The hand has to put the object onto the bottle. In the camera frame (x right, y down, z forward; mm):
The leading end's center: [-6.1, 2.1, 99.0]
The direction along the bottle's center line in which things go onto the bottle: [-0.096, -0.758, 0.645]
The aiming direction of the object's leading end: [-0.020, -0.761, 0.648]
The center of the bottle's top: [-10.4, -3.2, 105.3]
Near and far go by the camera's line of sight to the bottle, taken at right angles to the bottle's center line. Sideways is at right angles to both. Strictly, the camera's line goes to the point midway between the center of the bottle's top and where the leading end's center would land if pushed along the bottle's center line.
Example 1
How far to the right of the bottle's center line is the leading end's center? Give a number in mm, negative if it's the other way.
+3.5
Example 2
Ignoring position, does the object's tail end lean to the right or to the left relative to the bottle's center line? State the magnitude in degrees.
4° left
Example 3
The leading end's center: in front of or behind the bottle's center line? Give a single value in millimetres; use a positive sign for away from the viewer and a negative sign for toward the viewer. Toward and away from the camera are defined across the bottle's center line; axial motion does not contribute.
-1.6
